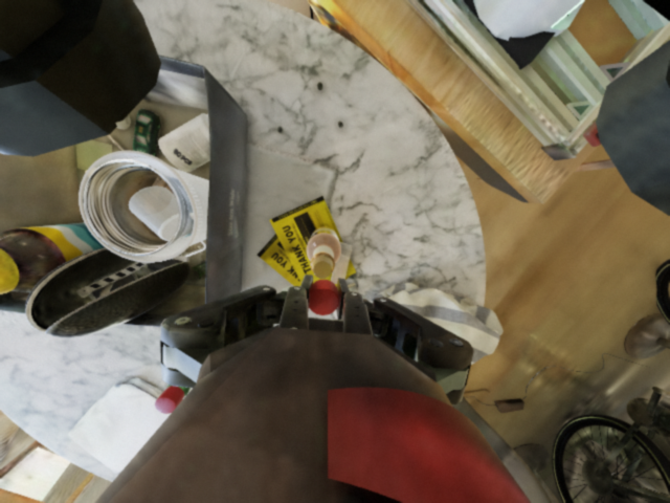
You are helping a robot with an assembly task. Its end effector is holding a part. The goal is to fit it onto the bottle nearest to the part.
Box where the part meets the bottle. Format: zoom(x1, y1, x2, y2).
zoom(250, 220, 360, 330)
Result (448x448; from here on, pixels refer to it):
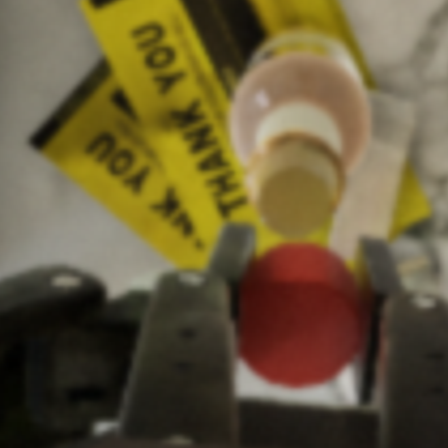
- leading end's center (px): (299, 293)
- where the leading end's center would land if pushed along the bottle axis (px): (301, 231)

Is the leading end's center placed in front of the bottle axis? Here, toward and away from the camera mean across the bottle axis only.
no

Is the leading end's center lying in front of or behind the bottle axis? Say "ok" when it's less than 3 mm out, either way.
behind

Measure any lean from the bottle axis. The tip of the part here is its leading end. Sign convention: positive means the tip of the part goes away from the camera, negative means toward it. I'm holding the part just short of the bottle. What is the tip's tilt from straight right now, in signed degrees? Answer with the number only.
-8

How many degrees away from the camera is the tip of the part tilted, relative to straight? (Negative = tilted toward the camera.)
-8°
